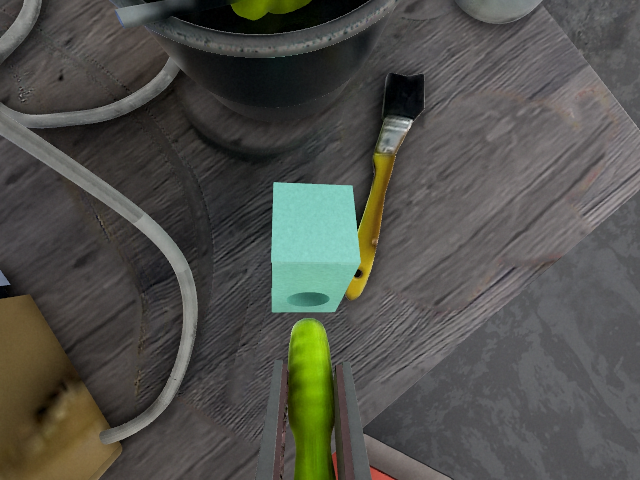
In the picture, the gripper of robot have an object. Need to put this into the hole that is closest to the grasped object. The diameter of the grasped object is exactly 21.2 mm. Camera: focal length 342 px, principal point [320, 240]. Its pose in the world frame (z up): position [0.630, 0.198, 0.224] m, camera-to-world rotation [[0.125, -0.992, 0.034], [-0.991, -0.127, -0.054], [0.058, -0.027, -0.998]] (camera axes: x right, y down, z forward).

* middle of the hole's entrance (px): [308, 299]
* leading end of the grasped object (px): [307, 322]
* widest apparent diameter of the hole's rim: 43 px
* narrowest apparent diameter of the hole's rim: 14 px
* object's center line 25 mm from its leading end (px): [310, 369]
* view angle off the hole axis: 71°
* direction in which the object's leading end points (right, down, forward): [-0.06, -0.72, 0.69]
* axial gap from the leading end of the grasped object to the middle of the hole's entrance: 11.2 mm
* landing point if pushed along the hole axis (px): [307, 301]
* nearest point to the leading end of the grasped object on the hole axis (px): [308, 320]
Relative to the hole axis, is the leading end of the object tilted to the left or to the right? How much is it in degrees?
1° left
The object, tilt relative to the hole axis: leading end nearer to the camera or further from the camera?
further
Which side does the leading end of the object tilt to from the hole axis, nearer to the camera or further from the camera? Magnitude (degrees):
15° further
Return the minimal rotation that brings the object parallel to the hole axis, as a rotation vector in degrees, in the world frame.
[2, -15, -1]
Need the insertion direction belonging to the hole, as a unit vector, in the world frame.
[0.88, 0.13, -0.46]
